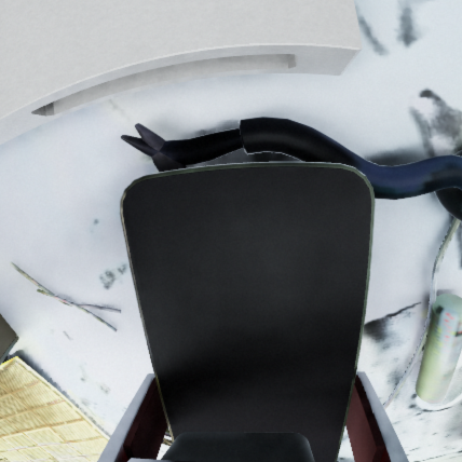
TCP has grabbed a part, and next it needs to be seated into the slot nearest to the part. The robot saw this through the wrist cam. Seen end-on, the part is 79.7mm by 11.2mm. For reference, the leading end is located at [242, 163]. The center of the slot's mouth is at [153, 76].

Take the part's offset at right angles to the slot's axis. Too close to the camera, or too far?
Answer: Too far.
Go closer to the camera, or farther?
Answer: Closer.
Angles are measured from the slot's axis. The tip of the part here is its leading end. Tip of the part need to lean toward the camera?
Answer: No
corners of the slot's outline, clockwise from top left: [28, 113], [299, 54], [295, 68], [49, 116]
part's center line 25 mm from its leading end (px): [248, 239]
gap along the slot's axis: 31.4 mm
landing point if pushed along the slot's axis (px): [233, 72]
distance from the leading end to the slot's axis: 23.5 mm
